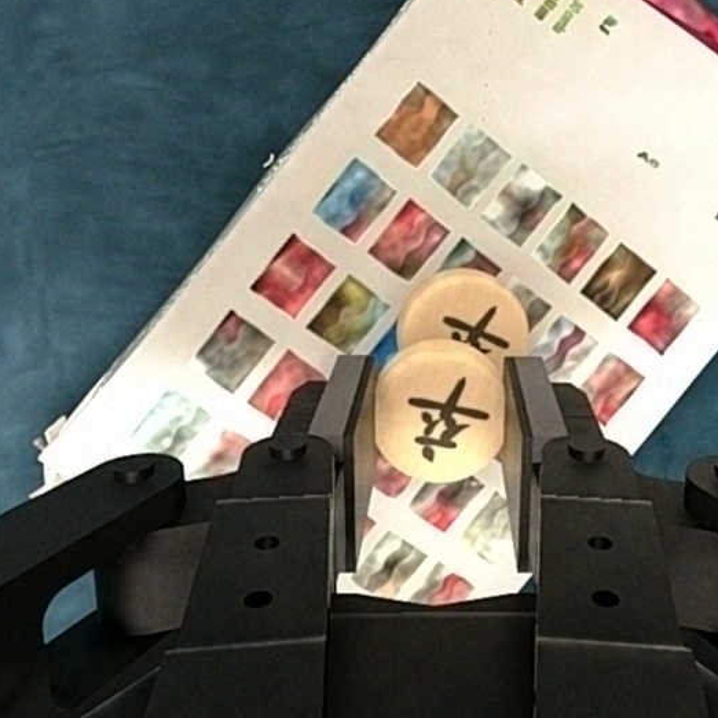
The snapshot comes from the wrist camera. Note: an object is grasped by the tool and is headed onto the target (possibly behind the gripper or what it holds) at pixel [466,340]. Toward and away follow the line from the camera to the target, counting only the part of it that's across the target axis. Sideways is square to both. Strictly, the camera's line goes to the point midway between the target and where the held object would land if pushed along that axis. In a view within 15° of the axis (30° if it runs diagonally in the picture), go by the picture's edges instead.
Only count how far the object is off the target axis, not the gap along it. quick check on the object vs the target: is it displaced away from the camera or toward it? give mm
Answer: away from the camera, 7.7 mm

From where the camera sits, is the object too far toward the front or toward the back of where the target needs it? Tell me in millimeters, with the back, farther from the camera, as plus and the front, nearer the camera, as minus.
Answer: +7.7 mm

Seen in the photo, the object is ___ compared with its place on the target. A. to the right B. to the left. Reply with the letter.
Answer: B

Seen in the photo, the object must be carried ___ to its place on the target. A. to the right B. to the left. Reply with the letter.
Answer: A

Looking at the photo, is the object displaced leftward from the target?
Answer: Yes

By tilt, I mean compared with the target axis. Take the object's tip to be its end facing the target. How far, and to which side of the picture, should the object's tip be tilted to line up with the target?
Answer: 7° to the left

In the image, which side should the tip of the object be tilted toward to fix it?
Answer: Left

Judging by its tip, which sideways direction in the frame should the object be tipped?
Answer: Left
